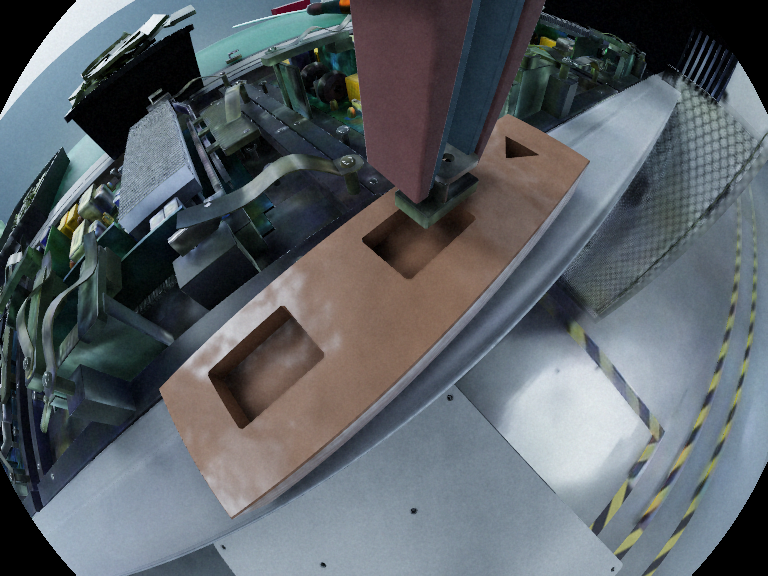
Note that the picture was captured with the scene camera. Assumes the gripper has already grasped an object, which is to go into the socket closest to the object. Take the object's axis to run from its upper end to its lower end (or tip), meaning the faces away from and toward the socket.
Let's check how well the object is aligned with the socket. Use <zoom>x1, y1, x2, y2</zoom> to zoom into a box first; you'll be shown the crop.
<zoom>310, 100, 580, 370</zoom>
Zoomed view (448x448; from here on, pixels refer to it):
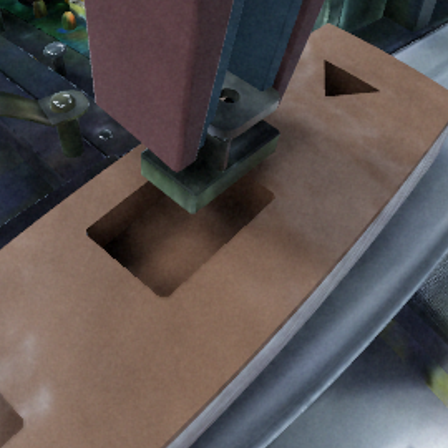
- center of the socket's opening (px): [183, 212]
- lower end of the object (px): [210, 159]
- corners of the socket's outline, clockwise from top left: [82, 232], [197, 143], [277, 195], [163, 300]
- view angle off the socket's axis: 38.6°
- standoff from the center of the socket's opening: 2.4 mm
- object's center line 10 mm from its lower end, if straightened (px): [213, 117]
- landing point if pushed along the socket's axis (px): [209, 169]
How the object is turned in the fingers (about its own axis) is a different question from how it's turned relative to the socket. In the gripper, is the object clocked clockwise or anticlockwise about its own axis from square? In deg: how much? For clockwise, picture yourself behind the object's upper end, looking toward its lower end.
anticlockwise, 1.4°
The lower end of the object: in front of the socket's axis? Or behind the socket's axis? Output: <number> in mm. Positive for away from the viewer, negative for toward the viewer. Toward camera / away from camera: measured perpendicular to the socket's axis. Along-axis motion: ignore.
10.6
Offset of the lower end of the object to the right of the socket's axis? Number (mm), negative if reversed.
4.2
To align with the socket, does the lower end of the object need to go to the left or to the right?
left
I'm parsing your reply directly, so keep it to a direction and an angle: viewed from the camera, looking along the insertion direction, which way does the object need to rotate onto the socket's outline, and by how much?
counterclockwise 1.6°
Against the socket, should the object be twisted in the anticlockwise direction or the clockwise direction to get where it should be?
anticlockwise
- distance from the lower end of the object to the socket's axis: 11.5 mm
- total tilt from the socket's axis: 2.7°
